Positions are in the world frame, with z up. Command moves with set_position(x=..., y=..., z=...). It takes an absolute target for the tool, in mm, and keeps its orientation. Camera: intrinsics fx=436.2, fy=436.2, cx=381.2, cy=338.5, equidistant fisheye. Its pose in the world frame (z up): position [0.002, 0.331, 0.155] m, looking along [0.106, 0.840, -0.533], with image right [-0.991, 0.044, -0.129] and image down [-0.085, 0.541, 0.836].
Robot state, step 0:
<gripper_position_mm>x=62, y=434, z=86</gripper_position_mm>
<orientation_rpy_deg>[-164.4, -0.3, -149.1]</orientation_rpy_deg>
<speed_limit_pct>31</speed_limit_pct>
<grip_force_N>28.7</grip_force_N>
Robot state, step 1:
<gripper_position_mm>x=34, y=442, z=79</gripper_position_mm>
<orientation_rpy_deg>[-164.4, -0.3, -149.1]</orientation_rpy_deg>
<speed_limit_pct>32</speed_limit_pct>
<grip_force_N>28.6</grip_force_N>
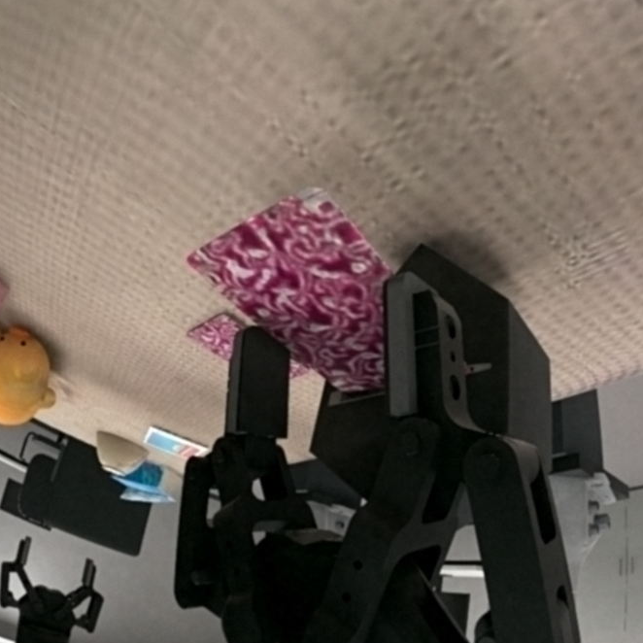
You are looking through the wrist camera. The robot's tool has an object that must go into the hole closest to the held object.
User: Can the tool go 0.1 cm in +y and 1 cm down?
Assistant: set_position(x=34, y=443, z=69)
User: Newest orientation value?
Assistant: [-164.4, -0.3, -149.1]
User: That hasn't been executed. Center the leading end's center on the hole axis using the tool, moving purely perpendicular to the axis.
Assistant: set_position(x=36, y=444, z=76)
